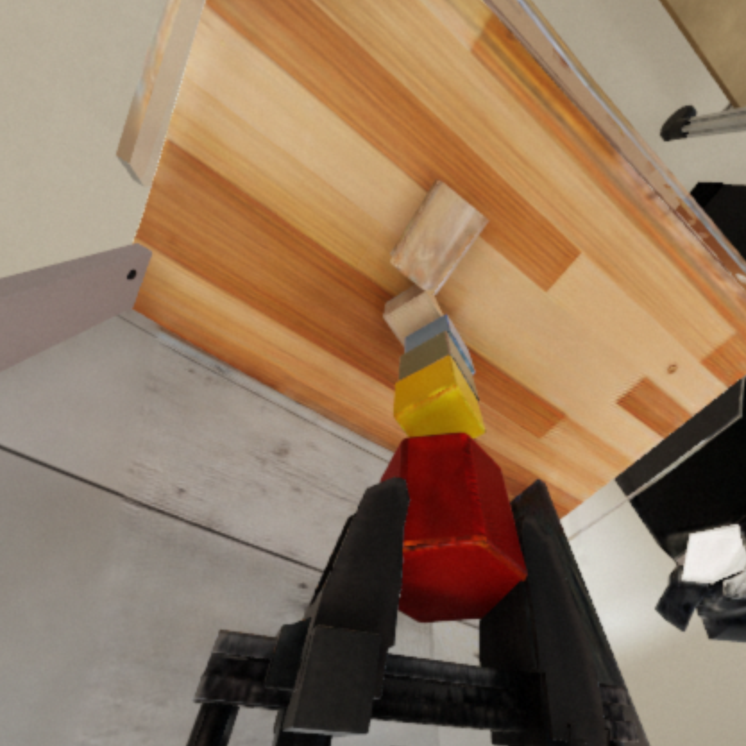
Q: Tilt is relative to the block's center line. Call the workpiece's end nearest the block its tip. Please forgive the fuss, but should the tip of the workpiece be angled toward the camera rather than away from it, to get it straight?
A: No
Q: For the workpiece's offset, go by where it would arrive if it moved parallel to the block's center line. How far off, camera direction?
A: 2.0 mm too far from the camera.
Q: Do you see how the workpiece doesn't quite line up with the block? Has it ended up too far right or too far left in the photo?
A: It's ended up too far left.
